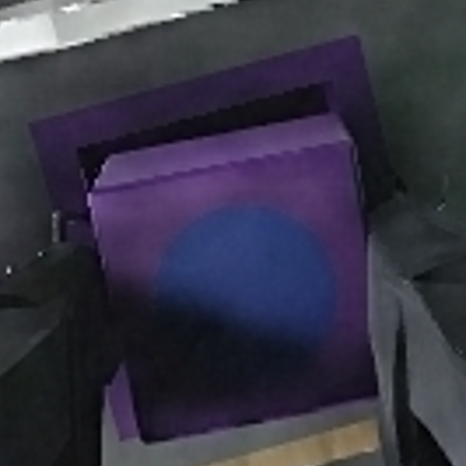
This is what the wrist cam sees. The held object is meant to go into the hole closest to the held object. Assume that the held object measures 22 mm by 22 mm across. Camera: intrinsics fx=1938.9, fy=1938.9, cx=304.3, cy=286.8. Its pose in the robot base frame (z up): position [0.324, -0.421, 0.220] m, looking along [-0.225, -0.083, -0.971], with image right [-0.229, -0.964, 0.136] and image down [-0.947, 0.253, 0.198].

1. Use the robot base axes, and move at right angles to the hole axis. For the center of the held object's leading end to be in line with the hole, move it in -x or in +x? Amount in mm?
0 mm

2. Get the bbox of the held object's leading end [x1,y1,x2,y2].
[104, 110, 381, 383]

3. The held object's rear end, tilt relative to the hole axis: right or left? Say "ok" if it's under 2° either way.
left

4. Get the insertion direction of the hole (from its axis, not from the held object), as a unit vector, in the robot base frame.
[0.00, 0.00, -1.00]

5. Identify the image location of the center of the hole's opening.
(237, 241)

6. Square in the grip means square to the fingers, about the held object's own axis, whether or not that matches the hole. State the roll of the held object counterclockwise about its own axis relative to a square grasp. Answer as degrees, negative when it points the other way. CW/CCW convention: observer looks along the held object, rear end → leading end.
8

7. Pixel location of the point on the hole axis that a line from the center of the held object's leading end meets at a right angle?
(242, 250)

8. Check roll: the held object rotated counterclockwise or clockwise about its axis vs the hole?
clockwise

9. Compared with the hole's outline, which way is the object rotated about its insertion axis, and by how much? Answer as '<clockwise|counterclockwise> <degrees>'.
clockwise 3

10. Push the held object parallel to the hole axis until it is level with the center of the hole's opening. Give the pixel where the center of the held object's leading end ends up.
(239, 239)

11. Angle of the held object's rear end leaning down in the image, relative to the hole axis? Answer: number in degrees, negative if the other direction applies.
0

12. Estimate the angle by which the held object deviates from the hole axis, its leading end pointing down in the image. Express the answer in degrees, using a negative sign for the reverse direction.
0

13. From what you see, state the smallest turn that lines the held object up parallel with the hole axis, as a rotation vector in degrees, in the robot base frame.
[6, -2, 0]

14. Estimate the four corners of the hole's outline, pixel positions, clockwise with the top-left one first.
(74, 147), (335, 81), (393, 330), (140, 397)

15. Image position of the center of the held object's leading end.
(244, 248)
